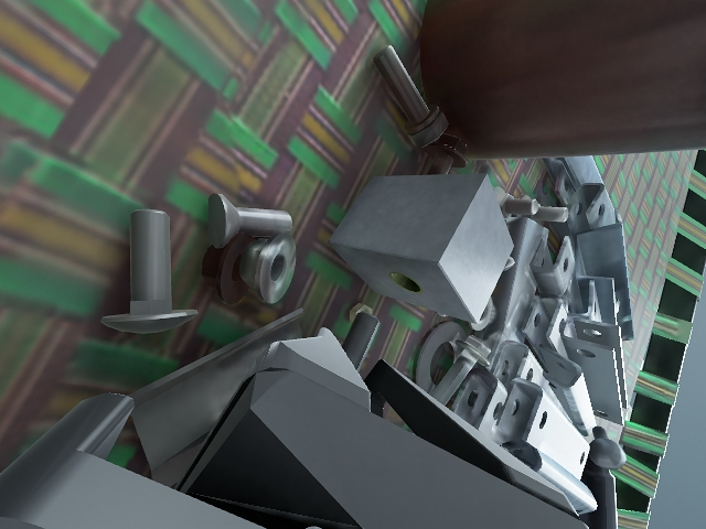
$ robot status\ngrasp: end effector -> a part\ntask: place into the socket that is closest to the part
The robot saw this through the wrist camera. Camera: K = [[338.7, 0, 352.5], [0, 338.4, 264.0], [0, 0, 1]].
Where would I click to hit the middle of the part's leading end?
x=369, y=316
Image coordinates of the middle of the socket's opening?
x=405, y=282
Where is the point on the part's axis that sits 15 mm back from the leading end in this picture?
x=354, y=350
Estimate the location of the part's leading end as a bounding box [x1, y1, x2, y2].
[358, 310, 381, 322]
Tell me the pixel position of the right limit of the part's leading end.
x=381, y=321
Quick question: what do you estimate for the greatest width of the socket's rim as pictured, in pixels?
32 px
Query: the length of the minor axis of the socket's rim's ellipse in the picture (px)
11 px
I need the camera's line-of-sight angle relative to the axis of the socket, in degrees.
70°
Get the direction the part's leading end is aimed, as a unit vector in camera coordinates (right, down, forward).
[0.42, -0.82, 0.39]
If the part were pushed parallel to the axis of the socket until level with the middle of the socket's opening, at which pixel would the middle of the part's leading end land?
x=394, y=274
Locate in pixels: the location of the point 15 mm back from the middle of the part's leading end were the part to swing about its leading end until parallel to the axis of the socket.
x=350, y=348
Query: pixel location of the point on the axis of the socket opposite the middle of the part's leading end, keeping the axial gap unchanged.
x=381, y=324
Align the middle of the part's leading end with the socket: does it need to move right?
Yes
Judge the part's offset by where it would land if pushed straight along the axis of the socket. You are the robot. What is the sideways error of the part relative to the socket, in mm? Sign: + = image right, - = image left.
-6.1 mm
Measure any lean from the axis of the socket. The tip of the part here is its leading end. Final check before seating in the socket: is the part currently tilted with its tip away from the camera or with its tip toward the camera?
It is tilted with its tip 4° away from the camera.
